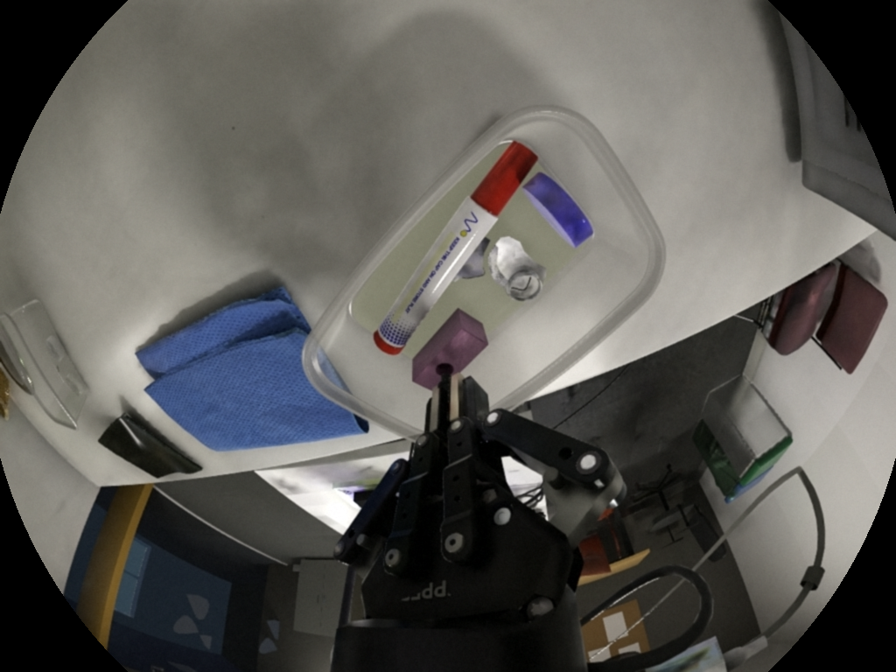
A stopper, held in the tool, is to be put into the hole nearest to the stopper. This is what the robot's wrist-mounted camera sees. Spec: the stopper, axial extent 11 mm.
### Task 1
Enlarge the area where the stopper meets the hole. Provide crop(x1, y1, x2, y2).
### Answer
crop(380, 320, 480, 420)
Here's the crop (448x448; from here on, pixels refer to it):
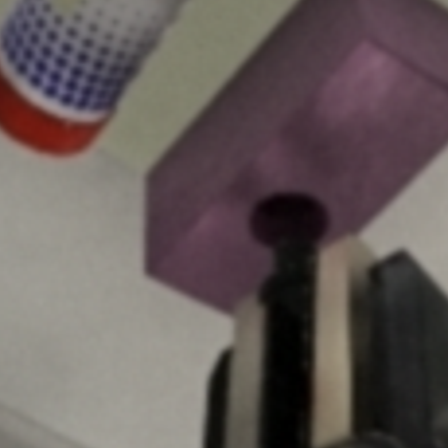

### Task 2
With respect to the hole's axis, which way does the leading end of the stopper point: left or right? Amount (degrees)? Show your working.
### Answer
Leading end at [294, 253]
10 mm back along its center line: [301, 305]
If it were straight, that would be at [300, 309]
The difference has a component of 1.4 px right
At about 8.16 px/mm, that's 1.4 / 8.16 = 0.2 mm
Its tail end leans asin(0.2 / 10) = 1° that way, so its leading end points left
Answer: left, 1°

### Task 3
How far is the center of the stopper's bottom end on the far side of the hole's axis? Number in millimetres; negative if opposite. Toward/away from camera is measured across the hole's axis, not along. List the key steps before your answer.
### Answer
Leading end at [294, 253], hole at [288, 222]
Gap along the axis ≈ 9.8 mm
Pushed straight in, it lands at [289, 202]
Its miss has a component of 19.9 px to the near side
Scale that way ≈ 5.62 px/mm
Offset = 19.9 / 5.62 = 3.5 mm
Answer: -3.5

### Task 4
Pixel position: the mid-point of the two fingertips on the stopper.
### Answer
[340, 309]

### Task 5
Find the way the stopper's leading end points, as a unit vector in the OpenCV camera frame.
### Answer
[-0.09, -0.54, 0.84]
